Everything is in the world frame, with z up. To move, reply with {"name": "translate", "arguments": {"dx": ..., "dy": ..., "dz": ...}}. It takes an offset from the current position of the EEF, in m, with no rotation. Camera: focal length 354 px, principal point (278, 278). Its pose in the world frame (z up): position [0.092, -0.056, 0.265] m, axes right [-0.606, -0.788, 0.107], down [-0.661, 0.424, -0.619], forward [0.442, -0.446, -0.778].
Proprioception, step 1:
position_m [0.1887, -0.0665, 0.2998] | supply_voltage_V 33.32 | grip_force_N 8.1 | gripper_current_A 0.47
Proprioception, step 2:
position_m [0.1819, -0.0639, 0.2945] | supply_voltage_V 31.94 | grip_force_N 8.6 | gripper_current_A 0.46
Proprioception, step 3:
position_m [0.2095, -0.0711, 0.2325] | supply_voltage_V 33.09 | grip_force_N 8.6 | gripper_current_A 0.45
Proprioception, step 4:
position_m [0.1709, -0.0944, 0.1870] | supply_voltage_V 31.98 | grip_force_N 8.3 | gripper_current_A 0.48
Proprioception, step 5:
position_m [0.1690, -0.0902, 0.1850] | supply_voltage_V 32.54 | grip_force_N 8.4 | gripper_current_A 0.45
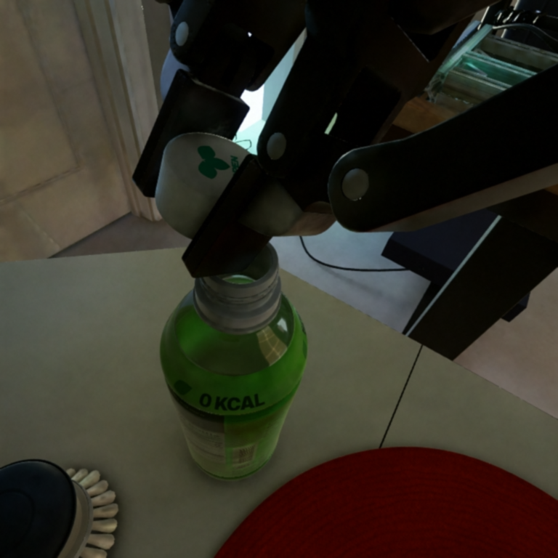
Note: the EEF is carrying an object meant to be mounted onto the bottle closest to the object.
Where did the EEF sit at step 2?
[0.1819, -0.0639, 0.2945]
